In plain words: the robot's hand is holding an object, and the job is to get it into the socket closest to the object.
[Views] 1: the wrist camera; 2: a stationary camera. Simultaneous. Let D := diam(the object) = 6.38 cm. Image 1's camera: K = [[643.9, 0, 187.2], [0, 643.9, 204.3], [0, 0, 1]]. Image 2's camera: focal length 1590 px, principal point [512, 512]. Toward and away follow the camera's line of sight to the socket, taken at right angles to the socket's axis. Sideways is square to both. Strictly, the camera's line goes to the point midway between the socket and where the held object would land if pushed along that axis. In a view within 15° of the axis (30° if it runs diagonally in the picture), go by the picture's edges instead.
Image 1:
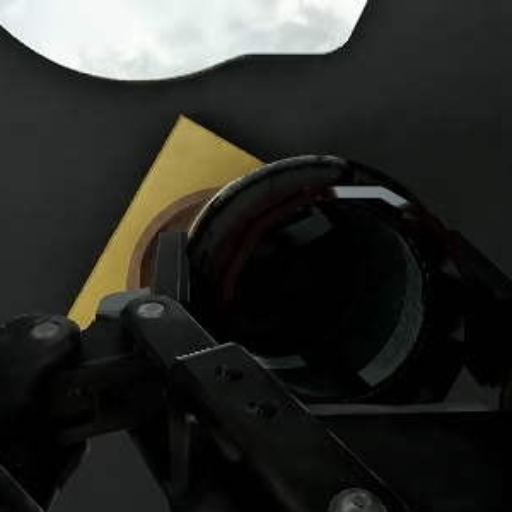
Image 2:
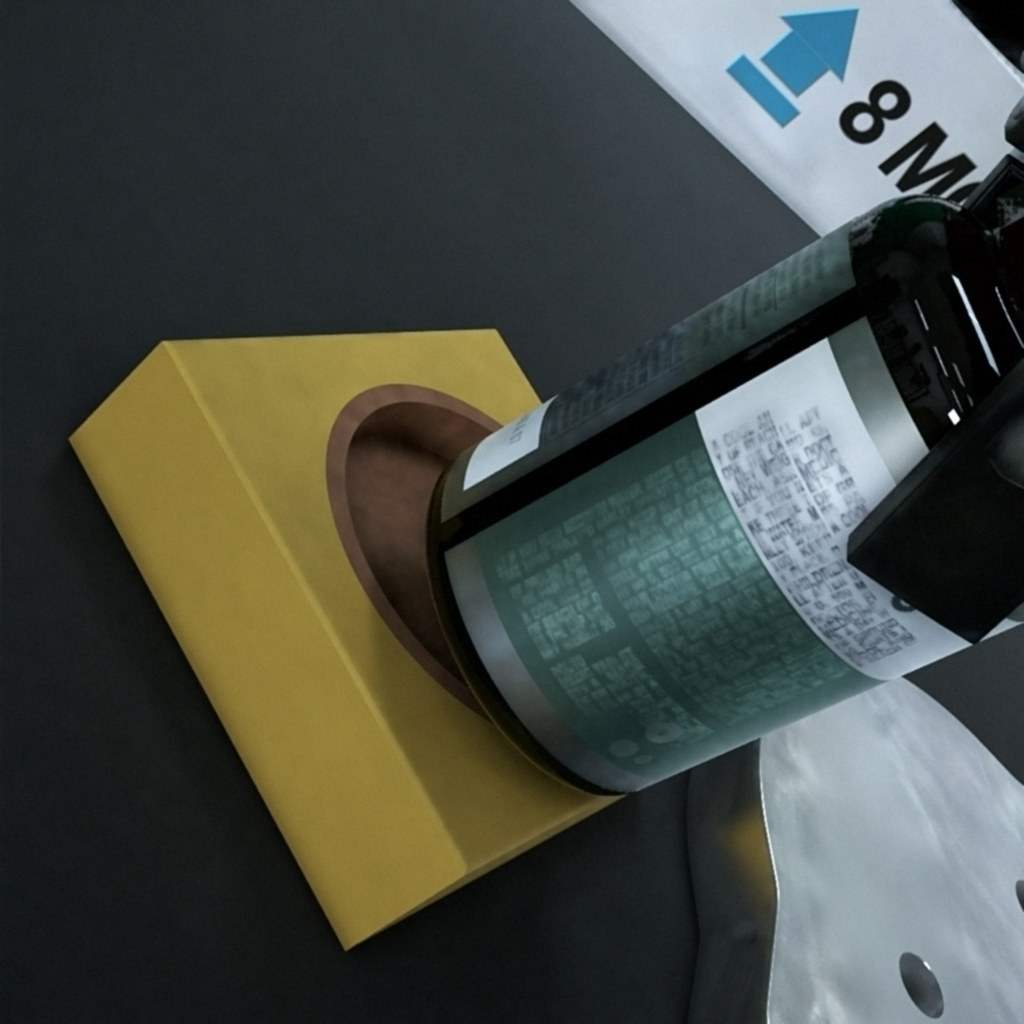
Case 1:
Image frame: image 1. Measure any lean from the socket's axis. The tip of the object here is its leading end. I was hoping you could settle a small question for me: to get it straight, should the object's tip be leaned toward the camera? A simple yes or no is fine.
Yes

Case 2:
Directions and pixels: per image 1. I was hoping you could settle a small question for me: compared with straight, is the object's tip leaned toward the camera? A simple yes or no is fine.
No

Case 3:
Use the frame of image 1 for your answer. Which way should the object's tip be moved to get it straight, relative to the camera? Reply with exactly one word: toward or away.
toward

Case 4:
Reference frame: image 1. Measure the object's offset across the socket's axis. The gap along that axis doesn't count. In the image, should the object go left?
Yes

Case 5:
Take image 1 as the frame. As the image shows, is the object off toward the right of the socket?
Yes

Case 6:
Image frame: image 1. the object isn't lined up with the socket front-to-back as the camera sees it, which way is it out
forward, toward the camera

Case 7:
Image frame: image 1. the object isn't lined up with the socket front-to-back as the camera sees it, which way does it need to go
back, away from the camera
